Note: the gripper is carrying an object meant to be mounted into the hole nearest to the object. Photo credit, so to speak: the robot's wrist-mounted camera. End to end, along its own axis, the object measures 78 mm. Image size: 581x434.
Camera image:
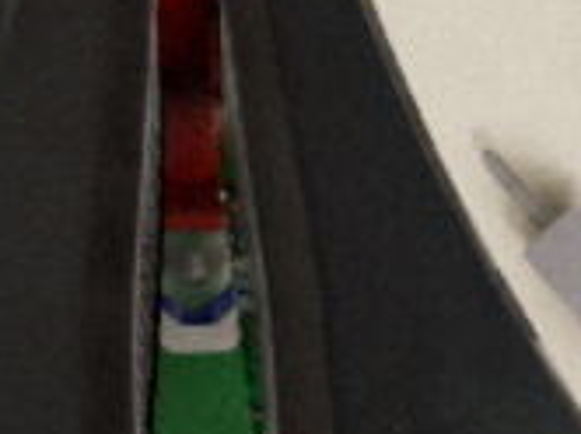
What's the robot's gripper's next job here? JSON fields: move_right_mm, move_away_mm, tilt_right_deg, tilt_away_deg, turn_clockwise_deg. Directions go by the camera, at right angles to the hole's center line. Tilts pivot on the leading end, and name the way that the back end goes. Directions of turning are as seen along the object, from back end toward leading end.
{"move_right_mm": 0.4, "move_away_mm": 1.8, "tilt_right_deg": -1, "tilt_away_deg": 0, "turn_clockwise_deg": 0}
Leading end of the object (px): [192, 290]
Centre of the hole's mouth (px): [197, 287]
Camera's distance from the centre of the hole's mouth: 17.5 cm
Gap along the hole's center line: 3.0 mm
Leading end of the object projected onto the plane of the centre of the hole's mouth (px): [193, 308]
